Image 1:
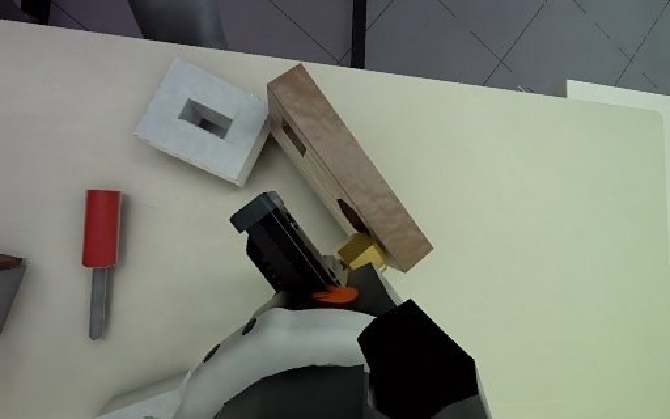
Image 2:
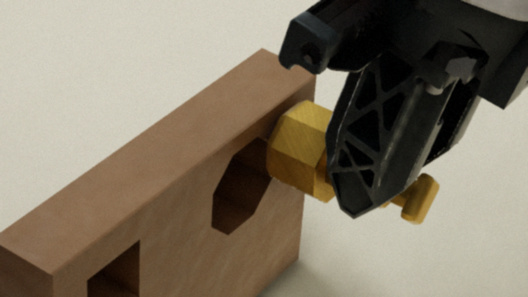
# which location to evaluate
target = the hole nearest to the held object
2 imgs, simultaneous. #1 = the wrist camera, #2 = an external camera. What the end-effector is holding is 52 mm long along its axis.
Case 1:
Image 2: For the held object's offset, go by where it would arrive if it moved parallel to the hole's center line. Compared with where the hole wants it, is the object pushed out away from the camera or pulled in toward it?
Pushed out
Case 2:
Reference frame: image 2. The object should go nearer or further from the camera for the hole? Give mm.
Nearer, 7.9 mm.
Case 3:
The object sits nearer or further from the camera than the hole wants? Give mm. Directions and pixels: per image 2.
Further, 7.9 mm.
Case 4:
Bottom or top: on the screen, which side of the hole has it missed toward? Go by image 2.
top
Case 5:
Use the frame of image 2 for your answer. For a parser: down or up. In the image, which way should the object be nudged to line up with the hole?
down
